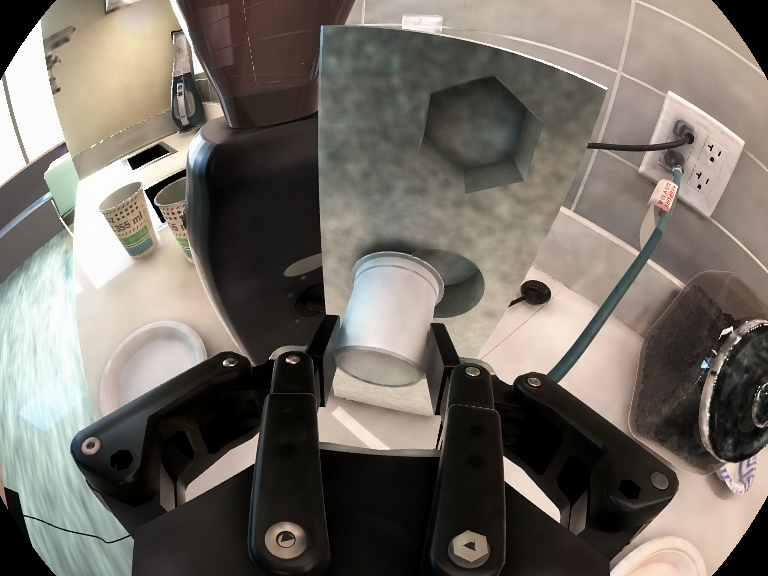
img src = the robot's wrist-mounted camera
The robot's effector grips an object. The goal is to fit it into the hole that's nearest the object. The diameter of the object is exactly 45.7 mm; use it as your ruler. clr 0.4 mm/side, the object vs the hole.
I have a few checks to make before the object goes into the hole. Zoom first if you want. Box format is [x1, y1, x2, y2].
[270, 190, 530, 450]
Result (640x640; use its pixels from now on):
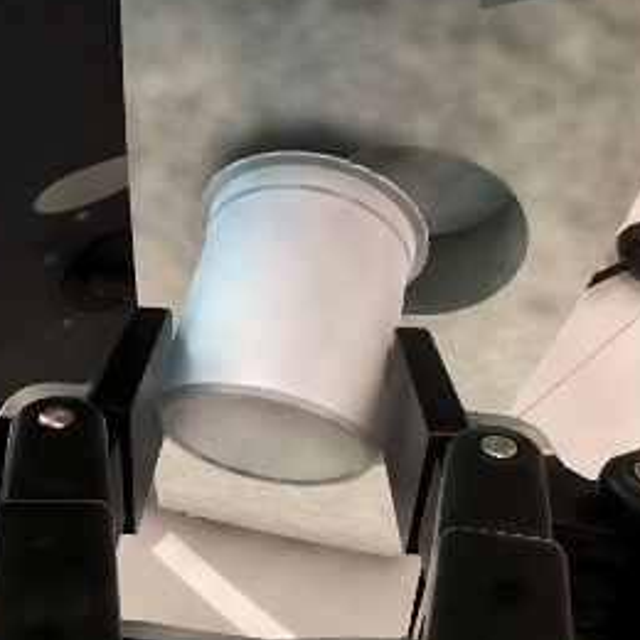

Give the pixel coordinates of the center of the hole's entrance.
[410, 239]

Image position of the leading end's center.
[313, 231]

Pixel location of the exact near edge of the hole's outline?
[432, 147]

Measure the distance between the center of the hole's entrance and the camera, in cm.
14.7 cm

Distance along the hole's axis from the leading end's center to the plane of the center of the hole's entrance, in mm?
1.7 mm

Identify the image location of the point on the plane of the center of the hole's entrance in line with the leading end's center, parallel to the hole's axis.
[314, 225]

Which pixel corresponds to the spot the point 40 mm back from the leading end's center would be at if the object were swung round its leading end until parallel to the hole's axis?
[271, 402]

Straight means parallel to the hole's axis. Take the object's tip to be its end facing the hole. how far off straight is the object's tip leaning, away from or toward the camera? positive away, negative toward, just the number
-5.8°

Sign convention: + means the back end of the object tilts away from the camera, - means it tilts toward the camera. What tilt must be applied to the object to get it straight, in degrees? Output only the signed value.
-5.8
